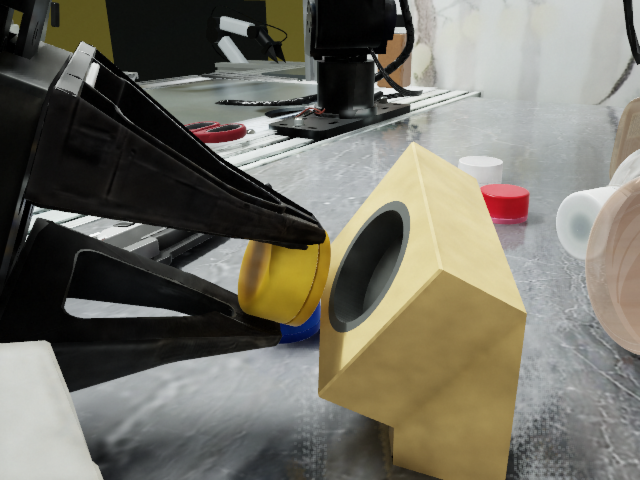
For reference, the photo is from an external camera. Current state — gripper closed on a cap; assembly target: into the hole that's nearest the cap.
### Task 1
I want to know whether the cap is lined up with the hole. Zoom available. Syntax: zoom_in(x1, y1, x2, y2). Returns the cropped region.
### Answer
zoom_in(230, 150, 500, 420)
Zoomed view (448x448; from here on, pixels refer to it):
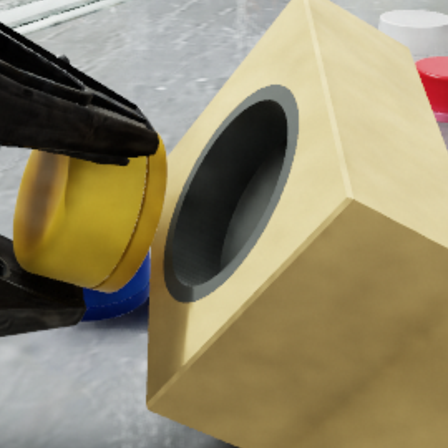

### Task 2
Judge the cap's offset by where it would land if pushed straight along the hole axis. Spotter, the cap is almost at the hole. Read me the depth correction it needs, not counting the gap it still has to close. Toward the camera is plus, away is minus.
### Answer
+18 mm

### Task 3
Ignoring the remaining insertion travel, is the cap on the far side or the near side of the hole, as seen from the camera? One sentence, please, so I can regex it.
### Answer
It is on the far side.

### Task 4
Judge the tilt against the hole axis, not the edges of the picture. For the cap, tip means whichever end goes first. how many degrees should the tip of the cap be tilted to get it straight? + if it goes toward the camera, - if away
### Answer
+5°

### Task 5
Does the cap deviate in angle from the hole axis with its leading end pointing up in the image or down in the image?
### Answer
Up

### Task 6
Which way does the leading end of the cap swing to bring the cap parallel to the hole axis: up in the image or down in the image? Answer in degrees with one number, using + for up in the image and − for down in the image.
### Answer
-9
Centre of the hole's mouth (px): (226,191)
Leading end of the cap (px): (127,209)
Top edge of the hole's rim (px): (270,99)
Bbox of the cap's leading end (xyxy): [91, 128, 168, 293]
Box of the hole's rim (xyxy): [171, 100, 287, 286]
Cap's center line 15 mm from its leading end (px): (50,188)
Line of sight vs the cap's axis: 68°
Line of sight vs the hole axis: 67°
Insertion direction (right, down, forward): [0.85, 0.43, 0.30]
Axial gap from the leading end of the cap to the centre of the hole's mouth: 8 mm
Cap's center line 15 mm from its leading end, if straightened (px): (53,174)
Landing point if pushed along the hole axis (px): (165,227)
